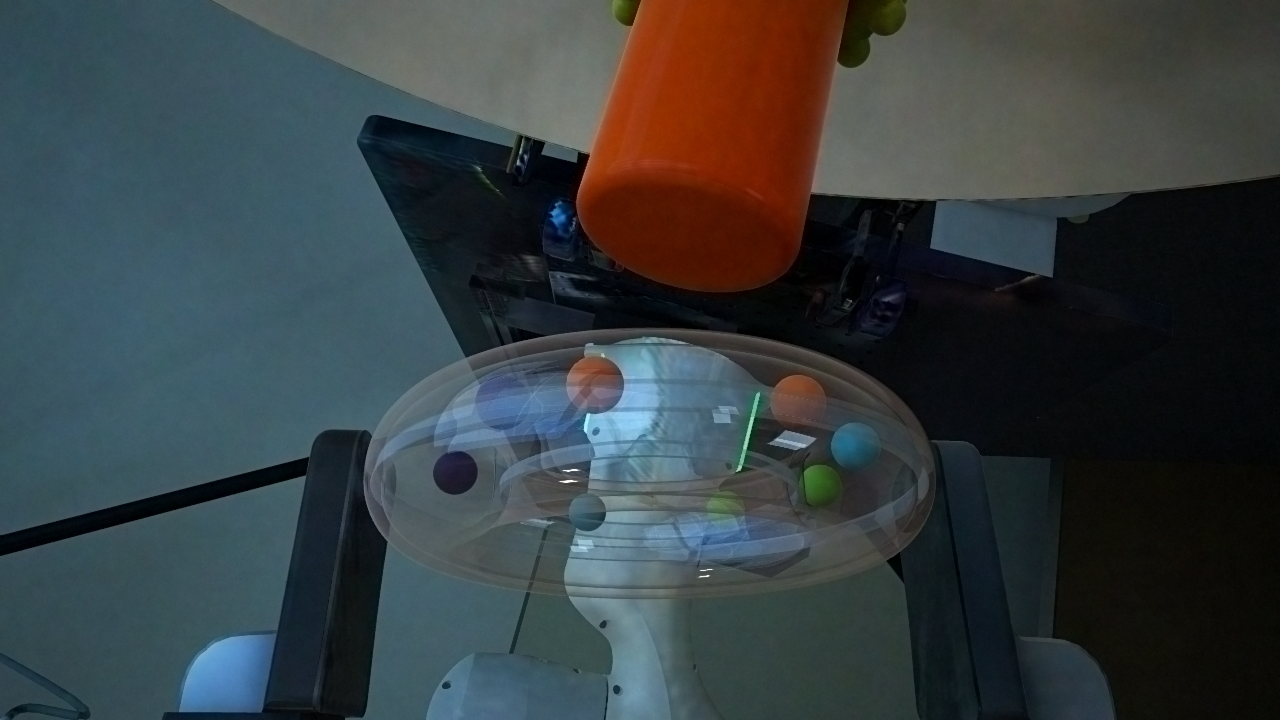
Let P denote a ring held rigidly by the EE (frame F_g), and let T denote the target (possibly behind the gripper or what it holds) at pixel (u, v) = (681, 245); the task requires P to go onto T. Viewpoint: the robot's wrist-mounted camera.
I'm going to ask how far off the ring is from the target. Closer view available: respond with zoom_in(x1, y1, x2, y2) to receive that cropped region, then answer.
zoom_in(390, 0, 1060, 670)
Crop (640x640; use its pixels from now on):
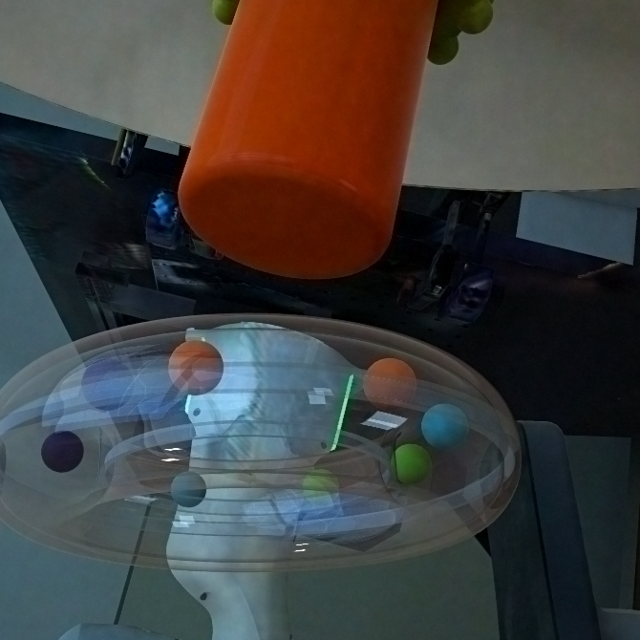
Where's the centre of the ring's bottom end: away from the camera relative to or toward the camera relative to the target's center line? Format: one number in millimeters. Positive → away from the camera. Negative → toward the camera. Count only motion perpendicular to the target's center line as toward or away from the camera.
-1
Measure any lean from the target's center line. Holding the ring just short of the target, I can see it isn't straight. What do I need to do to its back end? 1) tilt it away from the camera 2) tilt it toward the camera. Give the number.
1
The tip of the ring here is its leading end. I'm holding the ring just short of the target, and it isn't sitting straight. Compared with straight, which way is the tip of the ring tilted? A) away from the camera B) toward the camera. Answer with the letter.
A
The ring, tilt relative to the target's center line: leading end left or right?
left
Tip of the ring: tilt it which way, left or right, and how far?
14° to the right
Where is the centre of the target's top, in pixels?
(278, 234)
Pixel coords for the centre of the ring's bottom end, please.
(247, 407)
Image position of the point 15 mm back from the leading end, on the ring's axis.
(247, 496)
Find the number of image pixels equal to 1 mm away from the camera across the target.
2.7
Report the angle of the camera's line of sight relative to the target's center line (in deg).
61°
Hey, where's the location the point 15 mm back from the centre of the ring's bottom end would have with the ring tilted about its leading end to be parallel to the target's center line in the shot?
(224, 495)
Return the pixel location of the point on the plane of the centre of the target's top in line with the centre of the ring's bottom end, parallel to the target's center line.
(291, 235)
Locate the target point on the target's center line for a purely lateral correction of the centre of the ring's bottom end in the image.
(233, 405)
